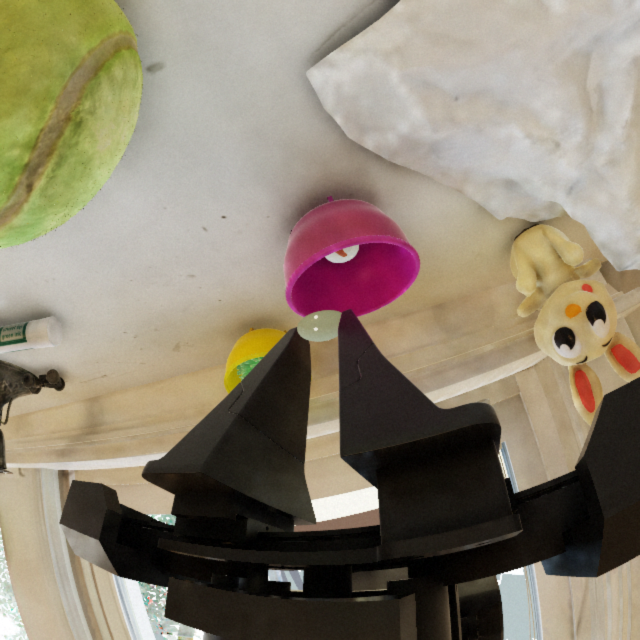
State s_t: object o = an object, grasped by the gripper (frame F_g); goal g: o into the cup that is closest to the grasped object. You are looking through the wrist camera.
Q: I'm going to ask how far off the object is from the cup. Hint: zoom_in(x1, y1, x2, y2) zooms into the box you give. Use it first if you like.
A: zoom_in(130, 90, 480, 440)
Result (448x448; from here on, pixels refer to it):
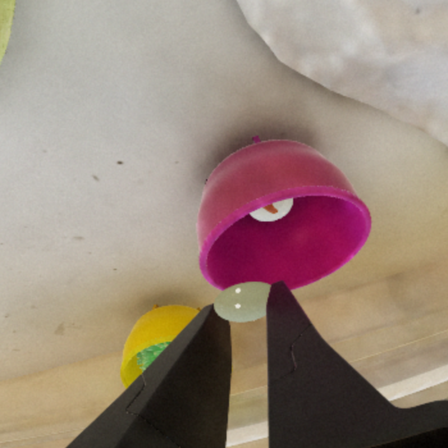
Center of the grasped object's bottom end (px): (244, 293)
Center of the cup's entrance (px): (288, 252)
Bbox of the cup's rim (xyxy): [206, 196, 366, 293]
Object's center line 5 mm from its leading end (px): (247, 307)
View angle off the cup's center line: 60°
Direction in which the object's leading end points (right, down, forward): [-0.17, -0.89, 0.41]
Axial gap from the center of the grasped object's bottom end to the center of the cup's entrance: 11.1 mm
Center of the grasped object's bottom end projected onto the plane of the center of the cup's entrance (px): (237, 263)
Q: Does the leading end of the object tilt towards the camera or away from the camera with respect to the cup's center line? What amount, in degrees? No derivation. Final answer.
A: 2° towards
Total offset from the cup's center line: 17.4 mm
